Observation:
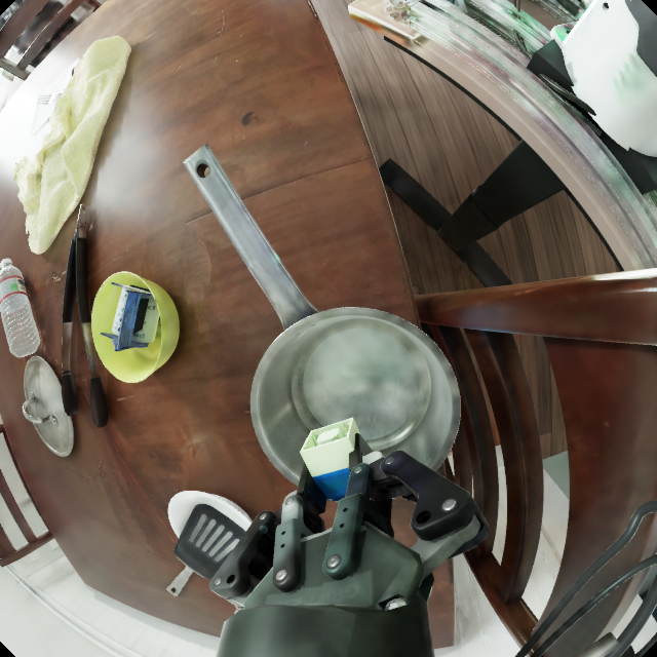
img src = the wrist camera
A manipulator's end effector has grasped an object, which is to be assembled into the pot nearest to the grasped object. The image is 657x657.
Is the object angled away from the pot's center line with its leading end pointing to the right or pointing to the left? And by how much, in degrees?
Left, 0.8 degrees
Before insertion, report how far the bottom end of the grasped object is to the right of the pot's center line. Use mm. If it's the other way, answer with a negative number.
-0.6
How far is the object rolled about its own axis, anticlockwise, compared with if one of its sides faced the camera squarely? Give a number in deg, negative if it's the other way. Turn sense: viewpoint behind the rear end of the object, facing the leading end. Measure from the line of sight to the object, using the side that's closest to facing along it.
35.2
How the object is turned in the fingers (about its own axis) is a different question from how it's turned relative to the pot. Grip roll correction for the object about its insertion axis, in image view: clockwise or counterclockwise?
counterclockwise
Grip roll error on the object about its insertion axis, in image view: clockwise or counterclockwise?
clockwise
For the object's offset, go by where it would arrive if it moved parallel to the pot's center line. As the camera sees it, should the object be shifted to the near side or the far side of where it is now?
the near side
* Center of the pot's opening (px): (352, 417)
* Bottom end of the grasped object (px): (342, 447)
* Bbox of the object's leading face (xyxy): [310, 417, 373, 475]
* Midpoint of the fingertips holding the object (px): (339, 455)
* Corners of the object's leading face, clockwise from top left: (310, 430), (353, 417), (373, 463), (332, 475)
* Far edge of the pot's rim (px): (327, 497)
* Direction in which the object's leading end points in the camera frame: [0.16, -0.10, 0.98]
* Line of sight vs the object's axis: 28.3 degrees
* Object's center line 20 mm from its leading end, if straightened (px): (338, 461)
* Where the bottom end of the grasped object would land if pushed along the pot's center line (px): (344, 441)
